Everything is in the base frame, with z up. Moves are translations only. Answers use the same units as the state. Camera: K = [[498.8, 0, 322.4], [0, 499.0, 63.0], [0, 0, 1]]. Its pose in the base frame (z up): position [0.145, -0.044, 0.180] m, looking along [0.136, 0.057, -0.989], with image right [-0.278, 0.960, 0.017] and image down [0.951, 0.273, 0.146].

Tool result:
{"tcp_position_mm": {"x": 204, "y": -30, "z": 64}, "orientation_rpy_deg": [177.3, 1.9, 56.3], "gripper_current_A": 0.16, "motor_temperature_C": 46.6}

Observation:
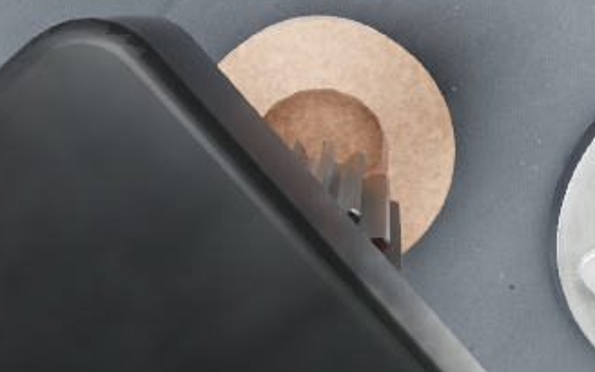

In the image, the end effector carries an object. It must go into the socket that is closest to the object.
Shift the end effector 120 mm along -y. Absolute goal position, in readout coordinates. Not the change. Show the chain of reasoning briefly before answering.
Now at {"x": 204, "y": -30, "z": 64}
Move by {"x": 0, "y": -120, "z": 0}
x: 204 + 0 = 204
y: -30 - 120 = -150
z: 64 + 0 = 64
Answer: {"x": 204, "y": -150, "z": 64}

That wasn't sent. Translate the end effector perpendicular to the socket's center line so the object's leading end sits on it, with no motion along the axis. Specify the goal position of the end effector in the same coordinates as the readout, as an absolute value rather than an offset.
{"x": 200, "y": -30, "z": 64}
